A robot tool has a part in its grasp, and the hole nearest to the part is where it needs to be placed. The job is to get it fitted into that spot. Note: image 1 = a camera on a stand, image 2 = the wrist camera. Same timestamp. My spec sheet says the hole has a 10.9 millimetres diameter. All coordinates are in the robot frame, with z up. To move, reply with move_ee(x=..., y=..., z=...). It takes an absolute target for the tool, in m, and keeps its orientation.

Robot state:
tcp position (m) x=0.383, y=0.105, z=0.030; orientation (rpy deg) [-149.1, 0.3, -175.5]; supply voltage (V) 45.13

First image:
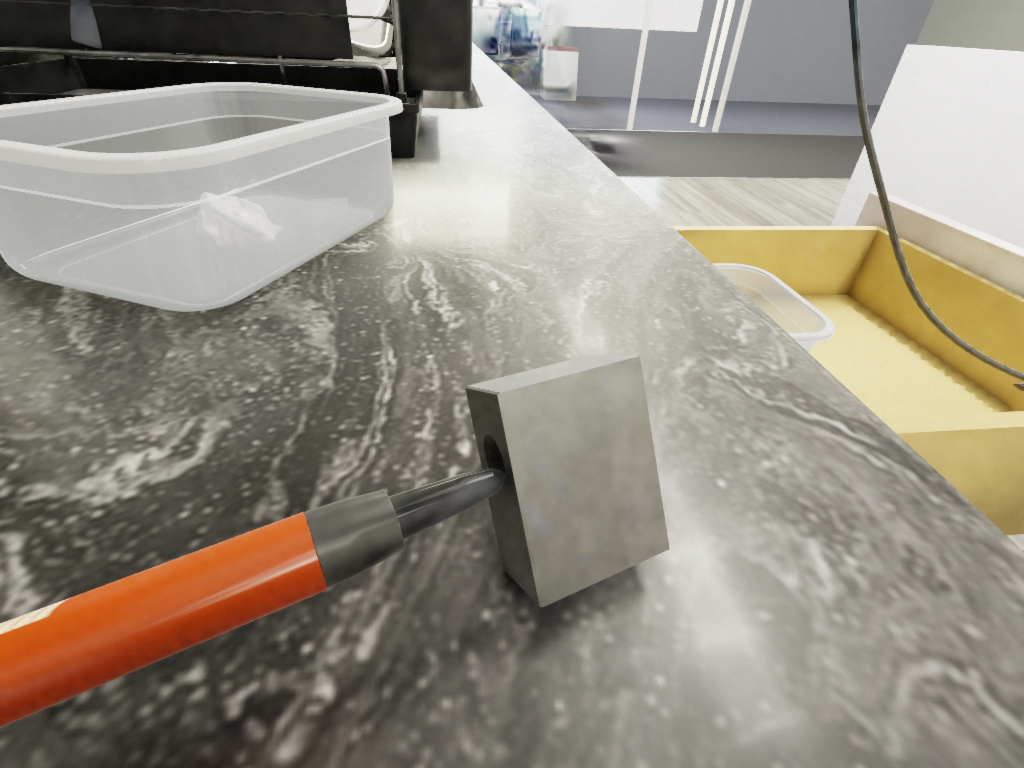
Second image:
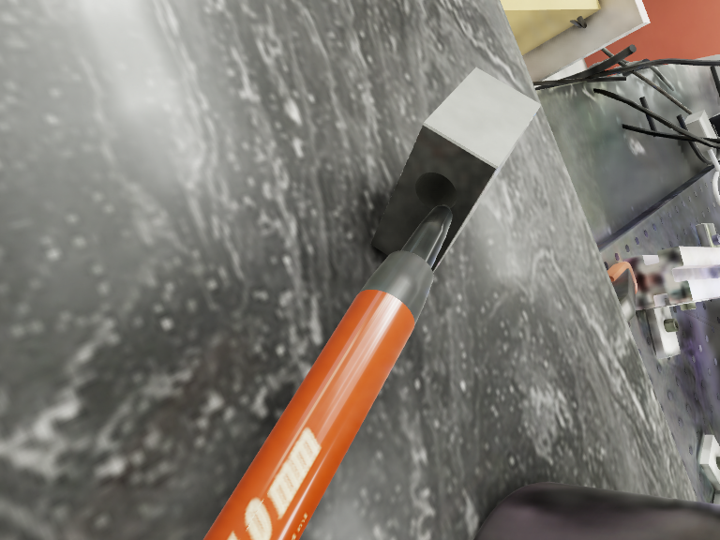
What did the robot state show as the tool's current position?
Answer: x=0.383, y=0.105, z=0.030
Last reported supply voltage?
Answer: 45.13 V
